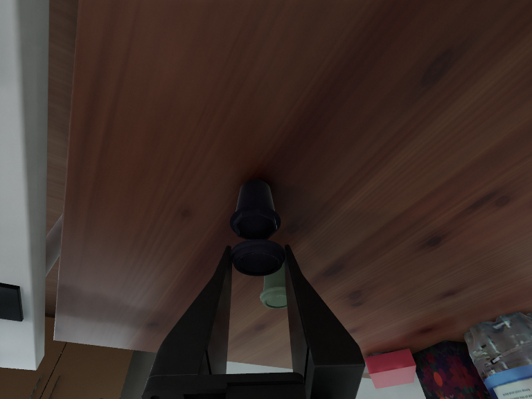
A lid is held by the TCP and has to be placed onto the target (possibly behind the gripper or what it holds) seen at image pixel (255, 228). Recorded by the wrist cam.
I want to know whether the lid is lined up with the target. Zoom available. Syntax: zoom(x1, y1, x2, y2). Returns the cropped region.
zoom(220, 220, 320, 320)
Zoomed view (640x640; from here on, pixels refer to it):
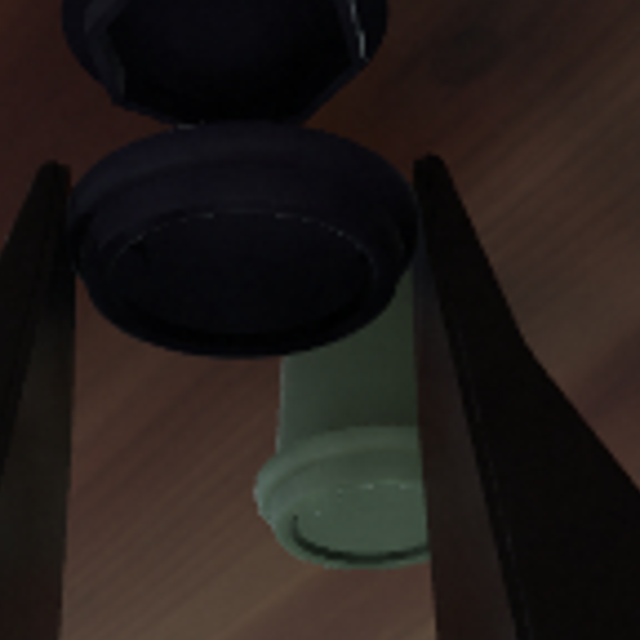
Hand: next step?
Swing the lid's back end 2.8 deg toward the camera, pivoting on its leading end. Move the lid 2 mm left and 5 mm toward the camera. Then push it straight on.
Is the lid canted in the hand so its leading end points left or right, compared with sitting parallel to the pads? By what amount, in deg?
0.1 deg right
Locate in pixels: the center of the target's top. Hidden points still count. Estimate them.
(224,51)
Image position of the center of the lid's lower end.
(242,222)
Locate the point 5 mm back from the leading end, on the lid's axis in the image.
(242,266)
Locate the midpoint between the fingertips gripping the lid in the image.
(250,202)
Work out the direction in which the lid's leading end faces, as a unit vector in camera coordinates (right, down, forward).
[-0.02, -0.73, 0.69]
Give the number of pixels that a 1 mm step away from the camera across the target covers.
6.0
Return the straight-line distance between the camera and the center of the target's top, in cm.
18.1 cm
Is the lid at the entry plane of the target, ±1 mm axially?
No
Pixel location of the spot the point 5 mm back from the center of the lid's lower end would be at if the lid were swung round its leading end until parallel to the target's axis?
(243,265)
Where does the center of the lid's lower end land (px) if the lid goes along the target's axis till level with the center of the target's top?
(240,81)
